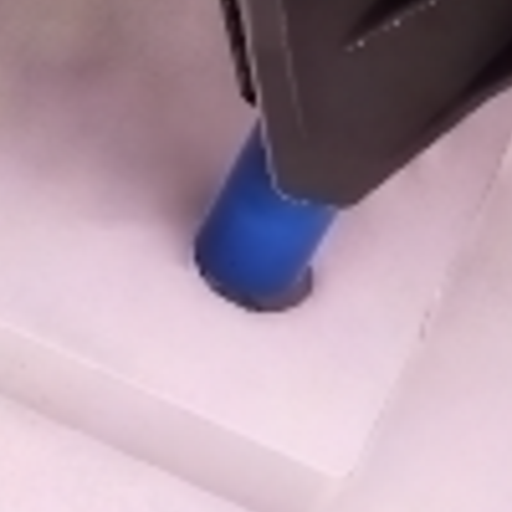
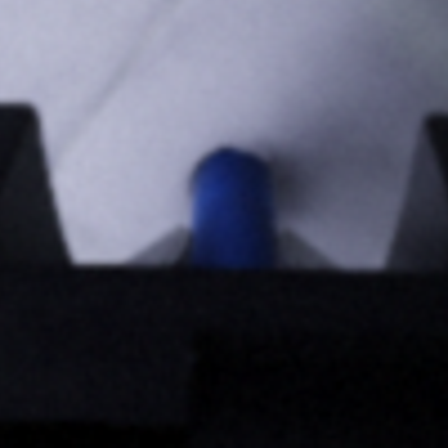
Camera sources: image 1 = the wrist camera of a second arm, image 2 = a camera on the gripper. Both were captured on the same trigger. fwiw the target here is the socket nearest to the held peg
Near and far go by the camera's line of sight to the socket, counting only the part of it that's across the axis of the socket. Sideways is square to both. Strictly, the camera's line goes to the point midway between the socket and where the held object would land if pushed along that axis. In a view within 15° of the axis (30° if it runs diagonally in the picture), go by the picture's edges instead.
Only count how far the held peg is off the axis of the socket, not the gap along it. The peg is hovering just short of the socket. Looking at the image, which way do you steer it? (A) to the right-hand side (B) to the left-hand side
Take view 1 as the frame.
A
